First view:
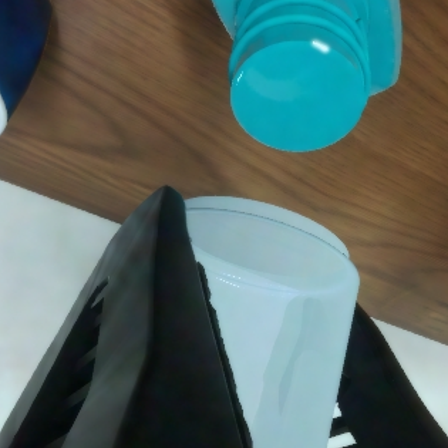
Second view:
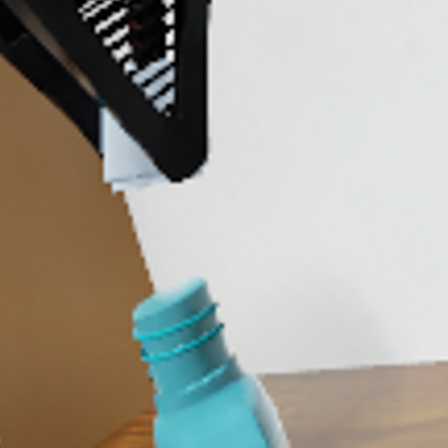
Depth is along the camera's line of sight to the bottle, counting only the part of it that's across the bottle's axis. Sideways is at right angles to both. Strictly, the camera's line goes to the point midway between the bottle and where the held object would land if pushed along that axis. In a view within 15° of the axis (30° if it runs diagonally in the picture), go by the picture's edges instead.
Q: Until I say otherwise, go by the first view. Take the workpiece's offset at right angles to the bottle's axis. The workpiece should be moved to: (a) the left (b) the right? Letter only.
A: b
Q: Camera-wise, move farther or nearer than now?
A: Nearer
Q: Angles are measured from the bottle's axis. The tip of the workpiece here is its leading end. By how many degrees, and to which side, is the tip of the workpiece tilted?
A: 9° to the right
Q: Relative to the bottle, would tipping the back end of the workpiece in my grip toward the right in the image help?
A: Yes
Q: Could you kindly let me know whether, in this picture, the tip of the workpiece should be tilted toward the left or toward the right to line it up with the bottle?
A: The tip should be tilted toward the left.
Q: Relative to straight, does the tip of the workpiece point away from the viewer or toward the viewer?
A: toward
